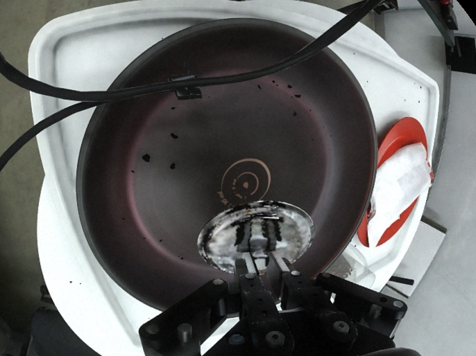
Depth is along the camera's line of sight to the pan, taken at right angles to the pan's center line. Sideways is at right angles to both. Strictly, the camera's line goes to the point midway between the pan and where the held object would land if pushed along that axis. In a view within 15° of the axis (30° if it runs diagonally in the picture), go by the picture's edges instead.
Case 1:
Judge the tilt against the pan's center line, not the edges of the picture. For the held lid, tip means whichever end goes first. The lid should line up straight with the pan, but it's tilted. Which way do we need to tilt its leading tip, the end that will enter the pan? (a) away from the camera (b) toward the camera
a
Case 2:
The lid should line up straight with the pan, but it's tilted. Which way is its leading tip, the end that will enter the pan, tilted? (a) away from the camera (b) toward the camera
b
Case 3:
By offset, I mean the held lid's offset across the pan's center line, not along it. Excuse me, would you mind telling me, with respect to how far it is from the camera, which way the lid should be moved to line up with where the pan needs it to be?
Nearer the camera
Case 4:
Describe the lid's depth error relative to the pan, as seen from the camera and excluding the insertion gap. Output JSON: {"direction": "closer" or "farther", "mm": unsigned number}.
{"direction": "farther", "mm": 6}
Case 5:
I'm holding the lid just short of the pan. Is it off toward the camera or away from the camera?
It's off away from the camera.
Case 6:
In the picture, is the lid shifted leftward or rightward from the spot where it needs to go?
It's shifted leftward.
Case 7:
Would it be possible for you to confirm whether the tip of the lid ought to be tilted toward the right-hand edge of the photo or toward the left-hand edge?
It ought to be tilted toward the left-hand edge.
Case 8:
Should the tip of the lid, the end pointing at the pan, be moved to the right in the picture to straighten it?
No
